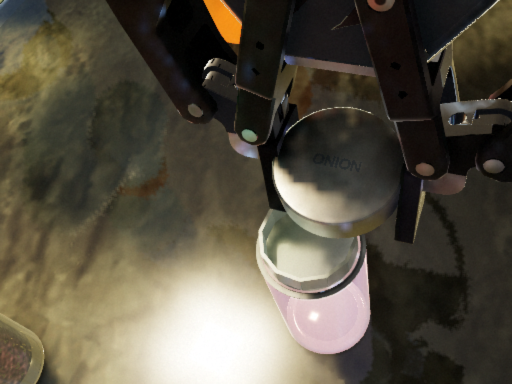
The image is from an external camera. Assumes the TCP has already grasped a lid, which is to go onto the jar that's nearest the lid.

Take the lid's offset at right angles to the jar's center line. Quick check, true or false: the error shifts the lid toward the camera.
False
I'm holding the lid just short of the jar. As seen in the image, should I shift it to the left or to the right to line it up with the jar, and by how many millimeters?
To the left, 15.3 mm
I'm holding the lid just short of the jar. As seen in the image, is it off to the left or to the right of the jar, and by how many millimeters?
To the right, 15.3 mm
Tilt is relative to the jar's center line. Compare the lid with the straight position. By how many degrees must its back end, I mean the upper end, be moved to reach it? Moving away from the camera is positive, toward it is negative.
+6°
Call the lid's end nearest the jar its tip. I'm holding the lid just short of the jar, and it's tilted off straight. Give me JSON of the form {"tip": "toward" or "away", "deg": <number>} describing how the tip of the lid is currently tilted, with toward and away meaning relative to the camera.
{"tip": "away", "deg": 6}
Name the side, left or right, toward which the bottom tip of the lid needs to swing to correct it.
left
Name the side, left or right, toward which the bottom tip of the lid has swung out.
right
